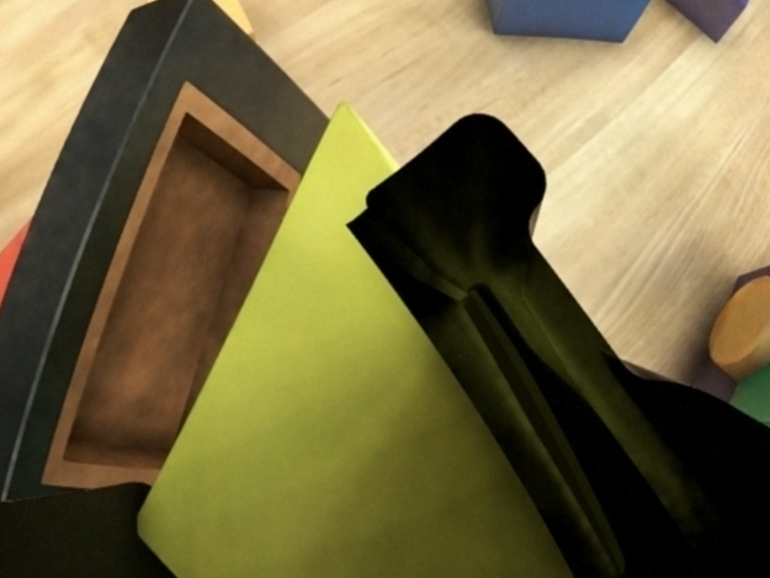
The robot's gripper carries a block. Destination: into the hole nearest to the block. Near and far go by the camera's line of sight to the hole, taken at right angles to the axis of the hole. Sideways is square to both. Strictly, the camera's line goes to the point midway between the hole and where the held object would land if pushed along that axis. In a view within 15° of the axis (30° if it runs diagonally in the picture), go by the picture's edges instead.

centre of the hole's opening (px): [193, 311]
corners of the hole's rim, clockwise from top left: [185, 110], [293, 192], [205, 470], [60, 463]
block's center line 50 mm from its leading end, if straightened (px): [644, 410]
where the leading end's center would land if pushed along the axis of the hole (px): [181, 307]
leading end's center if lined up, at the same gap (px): [335, 353]
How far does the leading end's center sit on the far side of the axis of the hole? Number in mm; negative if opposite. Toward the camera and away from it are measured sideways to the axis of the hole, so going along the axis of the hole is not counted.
-3.6
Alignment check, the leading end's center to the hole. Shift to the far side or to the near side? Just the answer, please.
far side
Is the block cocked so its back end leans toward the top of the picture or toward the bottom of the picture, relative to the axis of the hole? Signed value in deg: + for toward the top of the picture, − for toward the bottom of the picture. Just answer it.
1
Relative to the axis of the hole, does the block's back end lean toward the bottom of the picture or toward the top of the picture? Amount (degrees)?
up, 1°
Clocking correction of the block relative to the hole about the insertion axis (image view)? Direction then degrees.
CCW 11 deg
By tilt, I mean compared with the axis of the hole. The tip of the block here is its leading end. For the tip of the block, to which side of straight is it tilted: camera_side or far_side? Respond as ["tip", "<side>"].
["tip", "far_side"]
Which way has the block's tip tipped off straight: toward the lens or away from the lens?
Away from the lens, by 10°.
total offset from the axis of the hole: 3.6 mm
